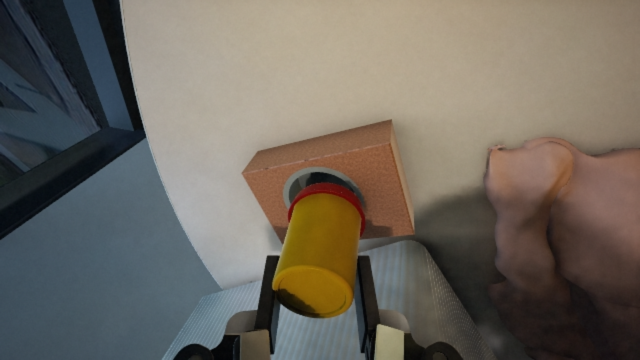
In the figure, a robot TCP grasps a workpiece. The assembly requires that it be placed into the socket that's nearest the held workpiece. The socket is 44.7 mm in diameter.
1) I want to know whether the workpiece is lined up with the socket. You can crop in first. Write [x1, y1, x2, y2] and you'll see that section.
[210, 130, 430, 350]
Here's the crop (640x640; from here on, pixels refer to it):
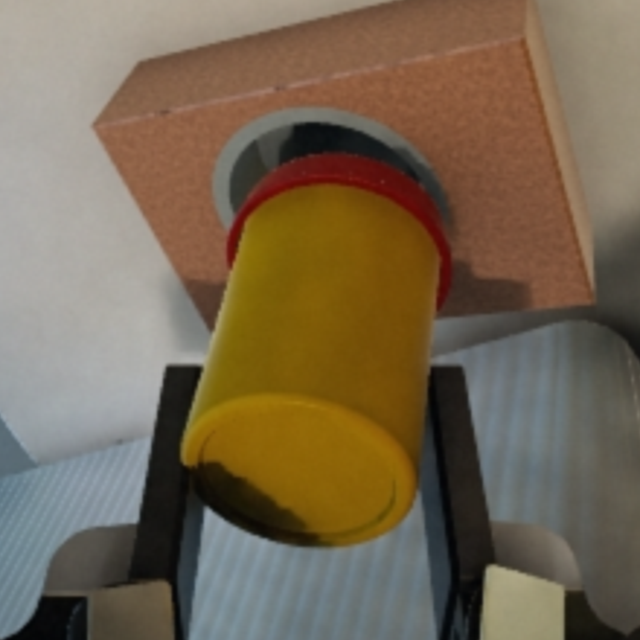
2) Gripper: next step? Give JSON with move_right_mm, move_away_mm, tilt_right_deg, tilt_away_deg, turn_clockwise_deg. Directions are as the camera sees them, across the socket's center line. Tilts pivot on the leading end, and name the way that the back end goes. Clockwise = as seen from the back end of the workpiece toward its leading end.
{"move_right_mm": -4.9, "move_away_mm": 5.4, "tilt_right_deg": -3, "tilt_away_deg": 3, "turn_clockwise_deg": 0}
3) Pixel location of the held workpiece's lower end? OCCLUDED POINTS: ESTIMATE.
(343, 236)
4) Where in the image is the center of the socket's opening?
(327, 207)
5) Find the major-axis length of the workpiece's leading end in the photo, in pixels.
208 px
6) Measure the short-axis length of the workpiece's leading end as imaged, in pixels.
159 px
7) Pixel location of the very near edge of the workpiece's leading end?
(368, 155)
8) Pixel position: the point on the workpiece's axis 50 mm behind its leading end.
(303, 442)
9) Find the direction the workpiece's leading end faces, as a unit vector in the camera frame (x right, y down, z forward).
[0.15, -0.55, 0.82]
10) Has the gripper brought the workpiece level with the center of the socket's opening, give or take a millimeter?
no
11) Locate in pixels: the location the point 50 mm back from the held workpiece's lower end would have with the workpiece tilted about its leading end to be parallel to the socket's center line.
(283, 446)
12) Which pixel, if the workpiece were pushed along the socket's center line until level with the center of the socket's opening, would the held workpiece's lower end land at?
(354, 196)
